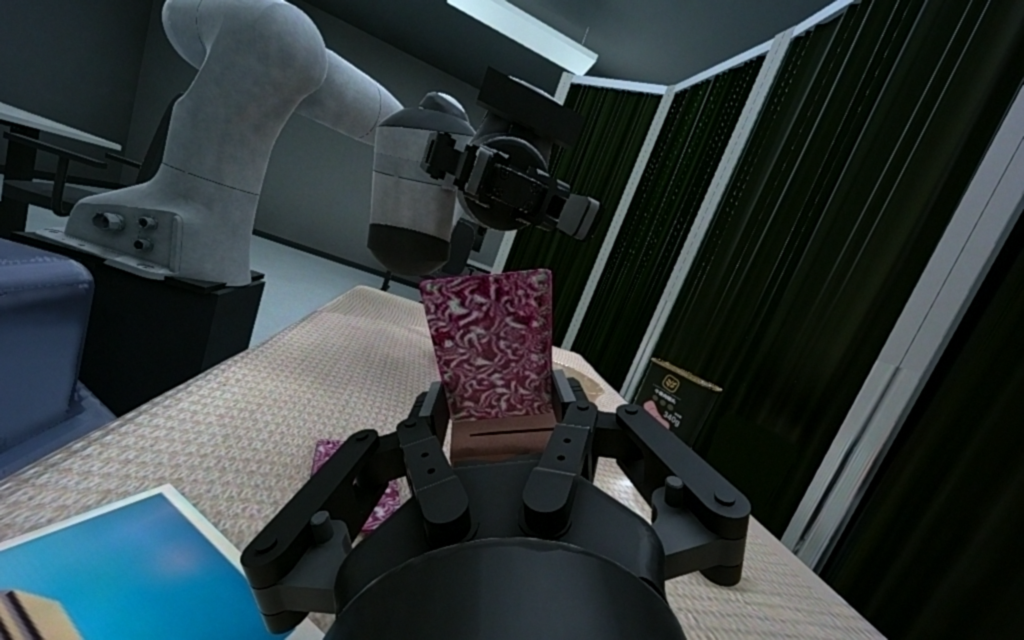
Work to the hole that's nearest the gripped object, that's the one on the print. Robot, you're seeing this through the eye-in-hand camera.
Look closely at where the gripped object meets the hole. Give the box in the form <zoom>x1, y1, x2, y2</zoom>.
<zoom>340, 280, 590, 530</zoom>
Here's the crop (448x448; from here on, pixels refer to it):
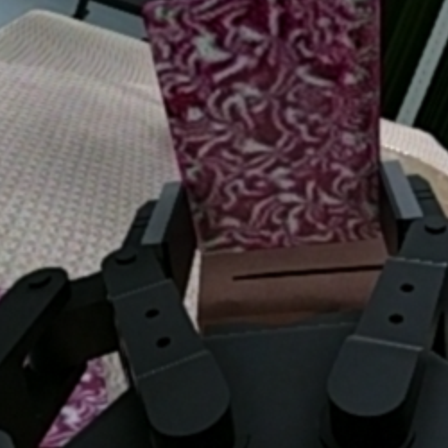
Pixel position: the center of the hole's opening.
(323, 271)
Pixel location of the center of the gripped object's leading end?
(290, 246)
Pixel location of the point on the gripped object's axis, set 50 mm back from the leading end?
(275, 116)
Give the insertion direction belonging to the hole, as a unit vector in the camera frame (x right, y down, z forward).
[0.02, 0.77, 0.64]
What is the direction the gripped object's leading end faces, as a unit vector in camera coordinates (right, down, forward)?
[0.07, 0.84, 0.53]
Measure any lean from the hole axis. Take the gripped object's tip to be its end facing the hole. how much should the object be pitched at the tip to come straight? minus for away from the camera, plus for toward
-7.6°
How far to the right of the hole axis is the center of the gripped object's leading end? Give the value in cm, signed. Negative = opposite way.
-1.0
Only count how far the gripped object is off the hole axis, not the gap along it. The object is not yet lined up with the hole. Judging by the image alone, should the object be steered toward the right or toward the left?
Toward the right
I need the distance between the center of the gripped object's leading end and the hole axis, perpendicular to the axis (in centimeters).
1.0 cm
